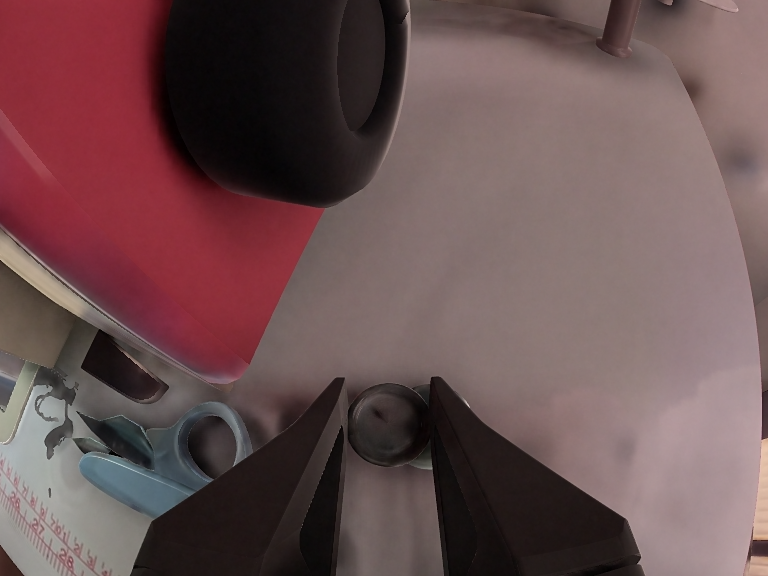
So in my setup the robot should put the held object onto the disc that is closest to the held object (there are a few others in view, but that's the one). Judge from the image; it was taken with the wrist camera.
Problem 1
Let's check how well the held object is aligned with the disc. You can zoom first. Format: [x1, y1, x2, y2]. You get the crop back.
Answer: [290, 320, 530, 560]
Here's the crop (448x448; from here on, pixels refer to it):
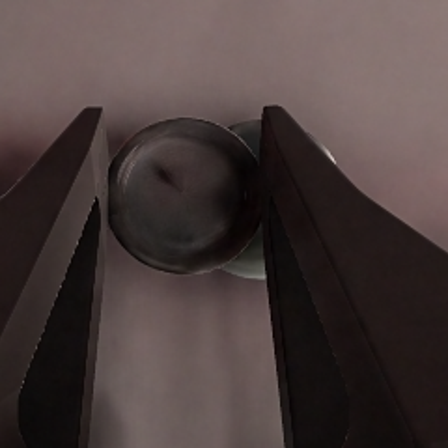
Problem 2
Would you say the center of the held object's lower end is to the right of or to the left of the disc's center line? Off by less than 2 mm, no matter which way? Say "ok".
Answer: Left
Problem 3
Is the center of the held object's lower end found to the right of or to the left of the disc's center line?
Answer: Left
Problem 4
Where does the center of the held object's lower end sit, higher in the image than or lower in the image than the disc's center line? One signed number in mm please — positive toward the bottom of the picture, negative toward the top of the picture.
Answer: 1.0
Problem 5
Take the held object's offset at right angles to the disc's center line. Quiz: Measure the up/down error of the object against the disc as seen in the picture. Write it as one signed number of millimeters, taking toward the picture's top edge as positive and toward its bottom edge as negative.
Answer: -1.0 mm
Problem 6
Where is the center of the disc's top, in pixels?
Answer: [262, 196]
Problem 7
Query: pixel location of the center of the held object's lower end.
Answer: [184, 196]
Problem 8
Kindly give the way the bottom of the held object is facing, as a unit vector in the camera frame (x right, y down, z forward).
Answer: [0.02, 0.48, 0.87]
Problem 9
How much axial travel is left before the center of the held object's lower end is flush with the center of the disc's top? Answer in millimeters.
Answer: Can't tell exactly when looking along the axis: about 0 to 12 mm. A side view would help.
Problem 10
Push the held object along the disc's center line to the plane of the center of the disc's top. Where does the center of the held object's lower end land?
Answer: [188, 204]
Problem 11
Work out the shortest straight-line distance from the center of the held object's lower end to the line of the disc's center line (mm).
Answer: 13.3 mm
